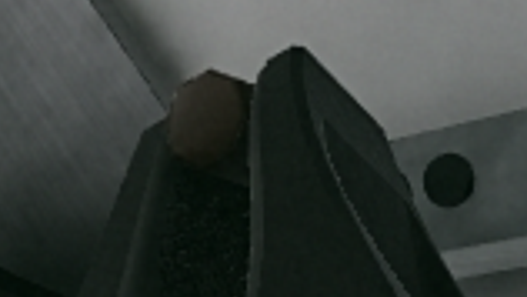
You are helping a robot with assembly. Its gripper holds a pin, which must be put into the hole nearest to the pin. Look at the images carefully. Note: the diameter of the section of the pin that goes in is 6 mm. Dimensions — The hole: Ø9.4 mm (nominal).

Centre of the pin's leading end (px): [407, 194]
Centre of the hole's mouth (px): [448, 180]
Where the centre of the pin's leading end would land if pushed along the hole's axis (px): [426, 201]
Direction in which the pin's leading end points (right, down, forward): [0.48, 0.25, 0.84]
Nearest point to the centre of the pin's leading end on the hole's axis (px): [430, 173]
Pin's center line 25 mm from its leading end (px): [337, 168]
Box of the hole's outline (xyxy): [422, 152, 475, 208]
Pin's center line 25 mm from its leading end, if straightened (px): [336, 171]
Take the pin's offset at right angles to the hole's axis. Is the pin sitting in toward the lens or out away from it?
out
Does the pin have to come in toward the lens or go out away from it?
in
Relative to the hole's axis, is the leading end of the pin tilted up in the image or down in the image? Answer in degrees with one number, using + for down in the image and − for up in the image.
1
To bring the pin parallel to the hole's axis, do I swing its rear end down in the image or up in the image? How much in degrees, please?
1 degree down
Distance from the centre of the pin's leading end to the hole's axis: 5.2 mm
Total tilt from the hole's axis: 1 degree
